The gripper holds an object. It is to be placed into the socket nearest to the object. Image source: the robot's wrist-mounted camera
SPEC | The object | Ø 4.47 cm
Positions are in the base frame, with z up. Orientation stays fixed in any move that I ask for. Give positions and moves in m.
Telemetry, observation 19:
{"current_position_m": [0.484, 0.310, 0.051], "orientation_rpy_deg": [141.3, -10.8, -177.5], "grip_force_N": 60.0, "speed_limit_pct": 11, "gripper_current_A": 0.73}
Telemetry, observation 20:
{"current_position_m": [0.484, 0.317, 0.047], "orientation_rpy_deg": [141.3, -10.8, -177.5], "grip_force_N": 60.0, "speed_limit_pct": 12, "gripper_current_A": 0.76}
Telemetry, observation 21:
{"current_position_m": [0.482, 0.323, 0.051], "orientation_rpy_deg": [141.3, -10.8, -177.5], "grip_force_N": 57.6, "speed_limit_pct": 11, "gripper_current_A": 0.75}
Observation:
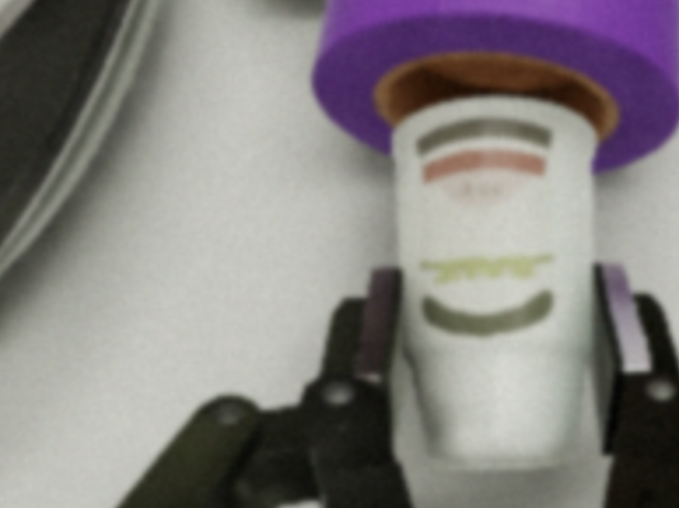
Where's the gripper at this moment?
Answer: [0.482, 0.323, 0.051]
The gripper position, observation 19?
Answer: [0.484, 0.310, 0.051]
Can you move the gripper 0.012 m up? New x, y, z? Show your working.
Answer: Now at [0.482, 0.323, 0.051]
Move by [0.000, 0.000, 0.012]
x: 0.482 + 0.000 = 0.482
y: 0.323 + 0.000 = 0.323
z: 0.051 + 0.012 = 0.063
Final answer: [0.482, 0.323, 0.063]
